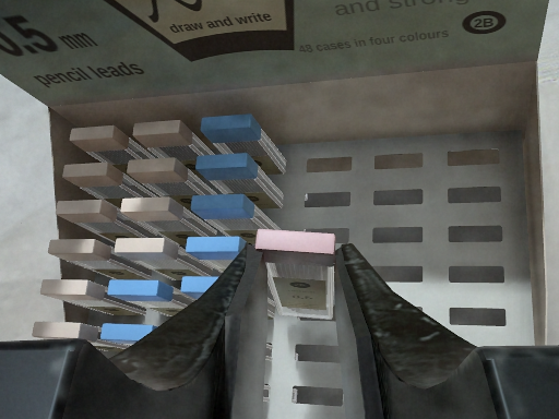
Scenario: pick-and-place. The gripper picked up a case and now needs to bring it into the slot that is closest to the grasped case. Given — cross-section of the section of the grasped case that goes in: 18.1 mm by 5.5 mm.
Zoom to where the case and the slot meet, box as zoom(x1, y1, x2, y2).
zoom(170, 179, 410, 419)
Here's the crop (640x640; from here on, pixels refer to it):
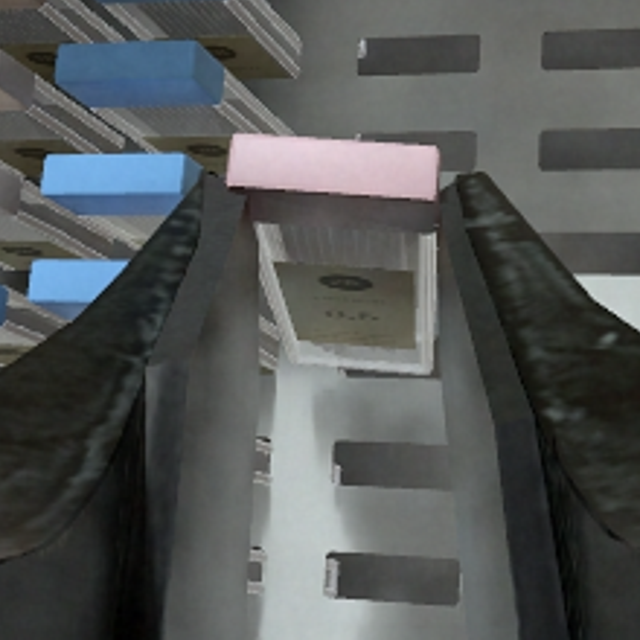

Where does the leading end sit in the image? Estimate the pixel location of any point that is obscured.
(362, 349)

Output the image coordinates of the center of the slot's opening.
(402, 356)

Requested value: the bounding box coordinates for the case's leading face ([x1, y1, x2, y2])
[289, 323, 434, 376]

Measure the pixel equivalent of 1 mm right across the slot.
7.4

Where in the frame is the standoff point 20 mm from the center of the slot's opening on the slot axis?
(363, 330)

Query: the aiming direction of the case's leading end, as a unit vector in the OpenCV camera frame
[0.07, 0.37, 0.93]

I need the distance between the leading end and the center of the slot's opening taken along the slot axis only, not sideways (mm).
9.4

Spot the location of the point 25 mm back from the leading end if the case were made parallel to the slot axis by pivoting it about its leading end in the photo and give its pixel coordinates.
(304, 313)

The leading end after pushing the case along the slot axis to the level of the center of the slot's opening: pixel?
(380, 361)

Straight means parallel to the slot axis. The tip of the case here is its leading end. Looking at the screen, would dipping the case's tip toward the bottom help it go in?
No

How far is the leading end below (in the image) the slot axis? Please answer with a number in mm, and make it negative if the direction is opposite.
+0.5

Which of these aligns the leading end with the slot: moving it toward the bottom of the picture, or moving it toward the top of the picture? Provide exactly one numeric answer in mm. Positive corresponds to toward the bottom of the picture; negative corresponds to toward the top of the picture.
-0.5

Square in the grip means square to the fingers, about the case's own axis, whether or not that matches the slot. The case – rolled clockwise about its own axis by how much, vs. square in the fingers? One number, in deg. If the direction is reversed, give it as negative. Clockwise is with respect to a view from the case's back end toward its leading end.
+6

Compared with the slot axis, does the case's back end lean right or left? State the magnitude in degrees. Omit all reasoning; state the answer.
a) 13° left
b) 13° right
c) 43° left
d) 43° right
b
